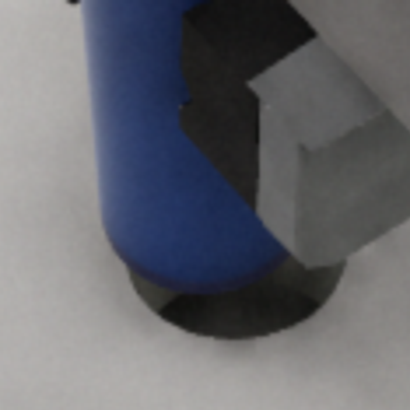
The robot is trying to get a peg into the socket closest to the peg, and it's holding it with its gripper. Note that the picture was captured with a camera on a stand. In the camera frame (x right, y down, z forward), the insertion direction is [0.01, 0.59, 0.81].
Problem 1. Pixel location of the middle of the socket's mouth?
(236, 252)
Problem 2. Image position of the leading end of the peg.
(205, 207)
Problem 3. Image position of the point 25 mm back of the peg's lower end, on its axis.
(191, 31)
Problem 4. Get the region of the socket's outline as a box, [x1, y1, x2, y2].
[128, 168, 345, 337]
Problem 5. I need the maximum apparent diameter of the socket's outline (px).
218 px
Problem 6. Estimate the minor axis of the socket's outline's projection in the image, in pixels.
169 px
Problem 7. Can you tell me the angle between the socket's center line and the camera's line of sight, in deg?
39 deg
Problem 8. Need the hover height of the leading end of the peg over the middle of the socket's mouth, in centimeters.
0.29 cm
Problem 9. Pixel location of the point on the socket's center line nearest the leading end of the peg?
(235, 228)
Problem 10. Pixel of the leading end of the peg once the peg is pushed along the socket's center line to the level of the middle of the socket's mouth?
(206, 230)
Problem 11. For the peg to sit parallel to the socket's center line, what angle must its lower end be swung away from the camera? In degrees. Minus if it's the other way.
-8
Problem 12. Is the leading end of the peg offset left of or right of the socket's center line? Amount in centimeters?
left, 0.22 cm
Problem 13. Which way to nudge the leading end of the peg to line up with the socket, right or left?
right
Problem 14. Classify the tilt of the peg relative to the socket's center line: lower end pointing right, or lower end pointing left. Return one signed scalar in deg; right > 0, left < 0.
1
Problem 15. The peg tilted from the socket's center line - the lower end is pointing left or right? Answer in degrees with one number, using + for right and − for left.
1
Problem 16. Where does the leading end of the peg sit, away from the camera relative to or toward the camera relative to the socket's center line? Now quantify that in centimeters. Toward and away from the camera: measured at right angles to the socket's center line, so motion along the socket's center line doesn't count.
away, 0.23 cm
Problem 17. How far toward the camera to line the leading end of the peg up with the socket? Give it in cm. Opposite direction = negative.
0.23
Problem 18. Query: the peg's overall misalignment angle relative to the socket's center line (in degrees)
8 deg
